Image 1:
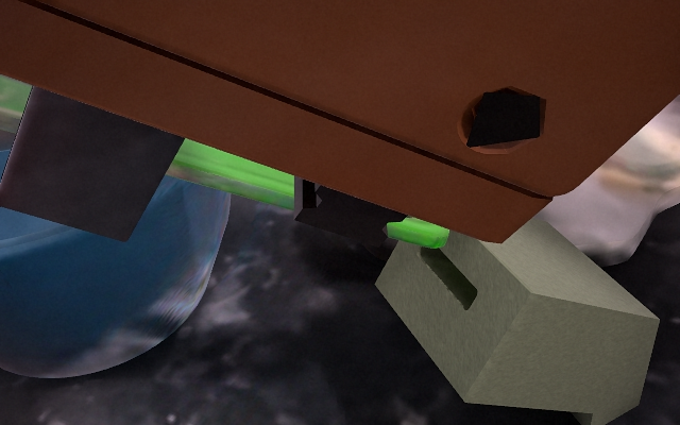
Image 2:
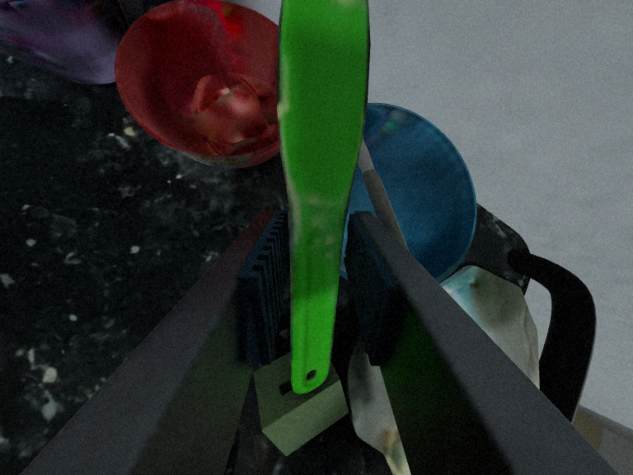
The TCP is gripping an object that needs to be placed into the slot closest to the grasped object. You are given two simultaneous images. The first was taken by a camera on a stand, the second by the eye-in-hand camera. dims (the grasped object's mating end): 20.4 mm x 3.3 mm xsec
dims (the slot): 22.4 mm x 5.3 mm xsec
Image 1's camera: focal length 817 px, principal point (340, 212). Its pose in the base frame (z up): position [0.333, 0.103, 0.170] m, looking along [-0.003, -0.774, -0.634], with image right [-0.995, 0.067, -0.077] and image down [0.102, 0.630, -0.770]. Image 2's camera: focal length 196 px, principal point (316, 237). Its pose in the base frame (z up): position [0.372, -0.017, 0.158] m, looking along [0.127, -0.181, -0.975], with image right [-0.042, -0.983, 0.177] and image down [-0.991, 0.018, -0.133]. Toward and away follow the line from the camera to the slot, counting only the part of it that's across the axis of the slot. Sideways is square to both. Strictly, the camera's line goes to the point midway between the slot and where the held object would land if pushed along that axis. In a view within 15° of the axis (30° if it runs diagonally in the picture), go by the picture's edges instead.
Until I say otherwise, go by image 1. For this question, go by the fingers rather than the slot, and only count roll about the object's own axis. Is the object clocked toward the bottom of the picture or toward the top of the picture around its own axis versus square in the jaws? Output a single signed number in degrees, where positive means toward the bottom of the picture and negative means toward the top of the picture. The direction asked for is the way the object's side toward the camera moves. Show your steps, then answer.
Across its leading end, its midline runs from (441, 237) to (447, 223)
Square in the fingers, that would run from (441, 235) to (448, 225)
So it's rolled about 26° toward the top of the picture
Answer: -26
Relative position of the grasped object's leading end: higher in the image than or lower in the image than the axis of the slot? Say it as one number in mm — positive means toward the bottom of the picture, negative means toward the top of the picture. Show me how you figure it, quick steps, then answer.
Leading end at (444, 230), slot at (445, 271)
Gap along the axis ≈ 2.8 mm
Pushed straight in, it lands at (454, 232)
Its miss has a component of 39.9 px toward the top of the picture
Scale that way ≈ 4.56 px/mm
Offset = 39.9 / 4.56 = 8.8 mm
Answer: -8.8
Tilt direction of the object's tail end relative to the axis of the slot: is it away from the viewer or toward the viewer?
Away
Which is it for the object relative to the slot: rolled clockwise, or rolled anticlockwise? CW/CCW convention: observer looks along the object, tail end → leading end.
Anticlockwise
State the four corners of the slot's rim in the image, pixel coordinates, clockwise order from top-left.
(426, 234), (479, 292), (466, 312), (415, 253)
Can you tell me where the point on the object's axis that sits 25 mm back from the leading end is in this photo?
(339, 199)
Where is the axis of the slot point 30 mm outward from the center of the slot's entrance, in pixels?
(335, 248)
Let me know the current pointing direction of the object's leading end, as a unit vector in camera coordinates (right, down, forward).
[0.92, 0.26, 0.29]
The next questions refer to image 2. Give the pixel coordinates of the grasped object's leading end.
(310, 388)
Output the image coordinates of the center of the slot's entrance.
(299, 379)
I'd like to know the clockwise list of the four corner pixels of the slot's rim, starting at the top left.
(278, 385), (316, 363), (320, 372), (281, 396)
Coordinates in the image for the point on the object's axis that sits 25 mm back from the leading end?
(312, 350)
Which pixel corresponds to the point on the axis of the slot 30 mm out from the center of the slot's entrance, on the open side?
(284, 347)
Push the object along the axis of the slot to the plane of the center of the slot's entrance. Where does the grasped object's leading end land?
(311, 390)
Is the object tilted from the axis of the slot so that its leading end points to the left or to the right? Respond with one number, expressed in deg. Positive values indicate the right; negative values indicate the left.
-17
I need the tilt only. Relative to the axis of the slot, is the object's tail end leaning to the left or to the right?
Right
